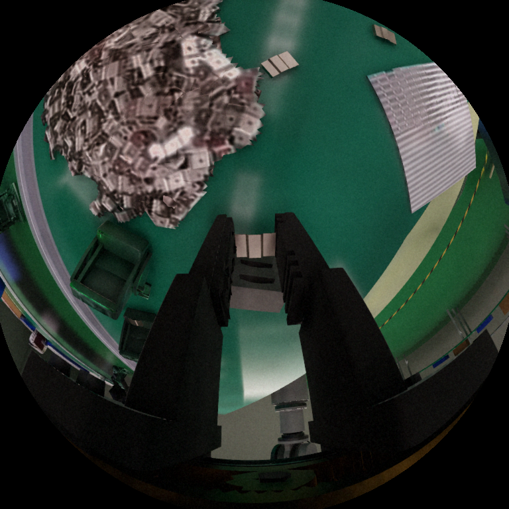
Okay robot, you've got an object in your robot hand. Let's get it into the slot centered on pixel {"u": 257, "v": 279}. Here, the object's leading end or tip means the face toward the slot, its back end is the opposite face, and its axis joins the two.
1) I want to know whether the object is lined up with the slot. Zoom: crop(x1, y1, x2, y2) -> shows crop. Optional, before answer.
crop(180, 190, 310, 320)
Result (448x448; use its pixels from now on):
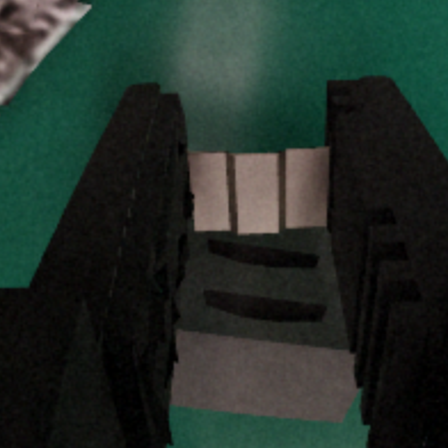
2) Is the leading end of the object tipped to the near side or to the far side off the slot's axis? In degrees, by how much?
1 degree to the near side
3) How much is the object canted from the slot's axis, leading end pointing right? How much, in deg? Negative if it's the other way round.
14
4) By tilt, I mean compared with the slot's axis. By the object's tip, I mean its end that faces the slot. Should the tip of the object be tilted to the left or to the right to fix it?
The tip should be tilted to the left.
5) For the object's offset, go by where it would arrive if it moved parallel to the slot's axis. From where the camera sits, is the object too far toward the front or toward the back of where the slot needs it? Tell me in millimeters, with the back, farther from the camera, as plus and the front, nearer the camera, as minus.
-7 mm
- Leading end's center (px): x=264, y=226
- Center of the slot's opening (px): x=266, y=308
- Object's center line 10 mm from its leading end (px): x=262, y=149
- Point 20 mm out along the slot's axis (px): x=300, y=198
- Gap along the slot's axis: 19 mm
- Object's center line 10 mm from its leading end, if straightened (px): x=284, y=154
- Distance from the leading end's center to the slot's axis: 8 mm
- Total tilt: 14 degrees
